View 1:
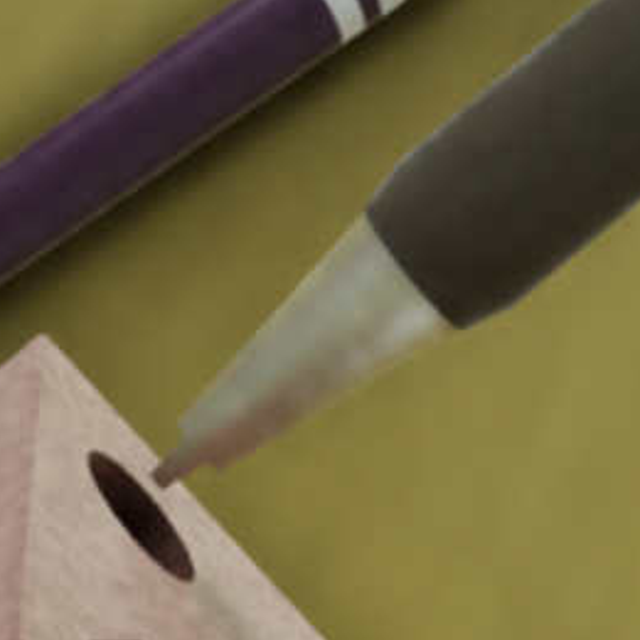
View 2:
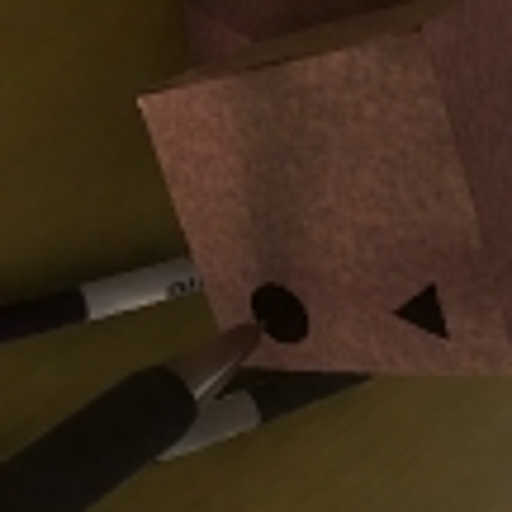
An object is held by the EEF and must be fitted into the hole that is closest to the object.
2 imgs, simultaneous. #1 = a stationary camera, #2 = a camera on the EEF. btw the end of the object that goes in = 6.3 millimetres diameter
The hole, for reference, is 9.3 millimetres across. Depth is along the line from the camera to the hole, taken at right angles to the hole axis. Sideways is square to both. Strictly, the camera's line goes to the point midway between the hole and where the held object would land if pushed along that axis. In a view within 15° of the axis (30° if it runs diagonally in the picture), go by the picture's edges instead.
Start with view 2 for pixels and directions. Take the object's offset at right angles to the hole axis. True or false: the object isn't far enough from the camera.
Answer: False

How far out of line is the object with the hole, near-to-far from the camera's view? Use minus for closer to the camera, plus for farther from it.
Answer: +1.8 mm

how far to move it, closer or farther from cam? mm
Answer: closer, 1.8 mm
